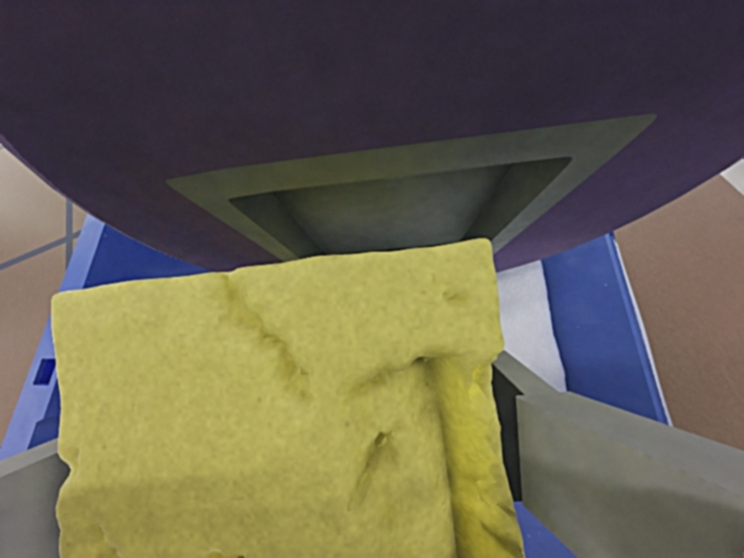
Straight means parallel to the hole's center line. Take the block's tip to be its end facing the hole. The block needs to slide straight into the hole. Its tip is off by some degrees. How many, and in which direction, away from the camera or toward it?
12 degrees, toward the camera.

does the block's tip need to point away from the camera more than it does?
yes

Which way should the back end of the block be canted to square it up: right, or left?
It should be canted left.

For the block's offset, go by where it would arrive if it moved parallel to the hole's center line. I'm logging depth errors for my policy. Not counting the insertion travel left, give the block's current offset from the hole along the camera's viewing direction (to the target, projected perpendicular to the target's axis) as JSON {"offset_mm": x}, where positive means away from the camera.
{"offset_mm": -10.7}

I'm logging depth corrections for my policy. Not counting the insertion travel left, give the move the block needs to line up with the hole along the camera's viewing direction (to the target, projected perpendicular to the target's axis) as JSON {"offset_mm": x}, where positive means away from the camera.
{"offset_mm": 10.7}

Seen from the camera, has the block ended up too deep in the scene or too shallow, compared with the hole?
Too shallow

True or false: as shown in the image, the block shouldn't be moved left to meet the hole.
True

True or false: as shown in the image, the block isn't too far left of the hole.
False
